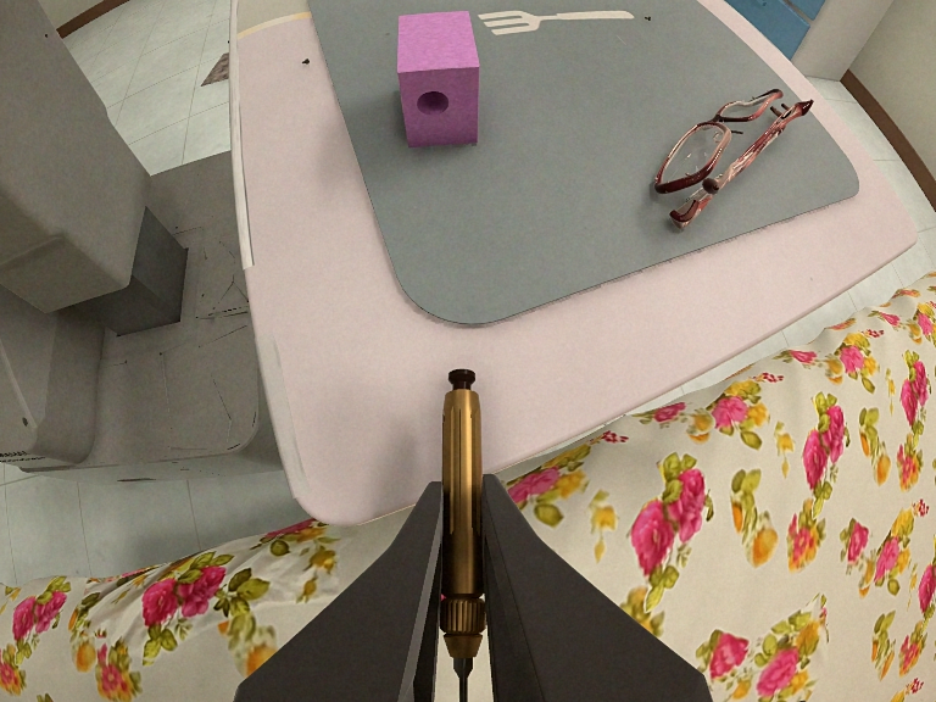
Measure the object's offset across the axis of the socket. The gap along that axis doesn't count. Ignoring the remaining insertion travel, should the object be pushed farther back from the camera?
No.
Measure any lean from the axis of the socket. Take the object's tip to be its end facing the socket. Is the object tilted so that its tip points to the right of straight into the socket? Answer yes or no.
yes
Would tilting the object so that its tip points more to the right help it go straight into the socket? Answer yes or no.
no
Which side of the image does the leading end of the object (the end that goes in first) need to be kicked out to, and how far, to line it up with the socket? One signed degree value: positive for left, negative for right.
4.5°
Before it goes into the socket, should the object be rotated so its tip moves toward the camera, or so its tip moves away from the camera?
It should be rotated so its tip moves toward the camera.
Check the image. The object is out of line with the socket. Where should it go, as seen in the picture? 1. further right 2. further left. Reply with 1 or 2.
2
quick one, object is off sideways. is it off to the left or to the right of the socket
to the right
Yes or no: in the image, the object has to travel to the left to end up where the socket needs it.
Yes
